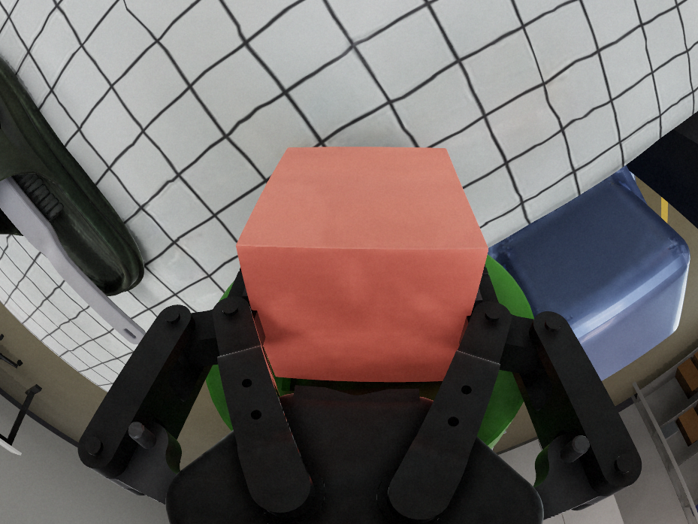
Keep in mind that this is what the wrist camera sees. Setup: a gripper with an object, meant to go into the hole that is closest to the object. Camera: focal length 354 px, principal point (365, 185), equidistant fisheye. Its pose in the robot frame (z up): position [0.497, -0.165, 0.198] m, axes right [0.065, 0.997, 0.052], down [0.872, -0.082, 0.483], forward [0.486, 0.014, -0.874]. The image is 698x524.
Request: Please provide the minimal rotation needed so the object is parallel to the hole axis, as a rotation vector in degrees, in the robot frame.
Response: [0, 0, 3]

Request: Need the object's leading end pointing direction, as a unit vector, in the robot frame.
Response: [1.00, -0.06, 0.01]

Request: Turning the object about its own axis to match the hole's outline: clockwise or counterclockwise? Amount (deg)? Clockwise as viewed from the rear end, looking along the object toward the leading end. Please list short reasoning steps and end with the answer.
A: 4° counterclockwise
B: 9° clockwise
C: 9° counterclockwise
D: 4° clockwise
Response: Across its leading end, its midline runs from (290, 314) to (438, 316)
Matched to the hole, that would run from (289, 318) to (438, 312)
So it's rolled about 4° clockwise
=> A

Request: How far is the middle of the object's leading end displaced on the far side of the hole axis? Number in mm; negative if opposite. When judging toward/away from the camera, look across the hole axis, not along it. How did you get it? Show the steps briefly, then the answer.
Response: Leading end at (364, 317), hole at (367, 318)
Gap along the axis ≈ 2.1 mm
Pushed straight in, it lands at (364, 320)
Its miss has a component of 1.3 px closer to the camera
Scale that way ≈ 1.64 px/mm
Offset = 1.3 / 1.64 = 0.8 mm
=> -0.8

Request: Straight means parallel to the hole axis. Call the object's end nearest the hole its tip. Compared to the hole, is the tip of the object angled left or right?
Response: Left.

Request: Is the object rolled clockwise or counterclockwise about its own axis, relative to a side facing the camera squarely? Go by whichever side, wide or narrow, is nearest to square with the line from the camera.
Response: Clockwise

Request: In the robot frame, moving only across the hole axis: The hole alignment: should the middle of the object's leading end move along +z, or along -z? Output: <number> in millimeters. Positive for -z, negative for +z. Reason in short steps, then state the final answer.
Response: Move right ≈ 1.4 mm, along [0.00, 1.00, -0.02]
Move farther from the camera ≈ 0.8 mm, along [0.00, -0.02, -1.00]
z: 1.4 × -0.02 + 0.8 × -1.0 = -0.8 mm
=> 0.8

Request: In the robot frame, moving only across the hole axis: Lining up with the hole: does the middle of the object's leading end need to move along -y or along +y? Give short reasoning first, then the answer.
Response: Move right ≈ 1.4 mm, along [0.00, 1.00, -0.02]
Move farther from the camera ≈ 0.8 mm, along [0.00, -0.02, -1.00]
y: 1.4 × 1.0 + 0.8 × -0.02 = 1.4 mm
=> +y
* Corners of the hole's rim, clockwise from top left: (297, 270), (430, 259), (463, 377), (281, 390)
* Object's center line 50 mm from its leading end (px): (362, 229)
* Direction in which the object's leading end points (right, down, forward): [0.01, 0.88, 0.48]
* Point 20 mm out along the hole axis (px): (364, 289)
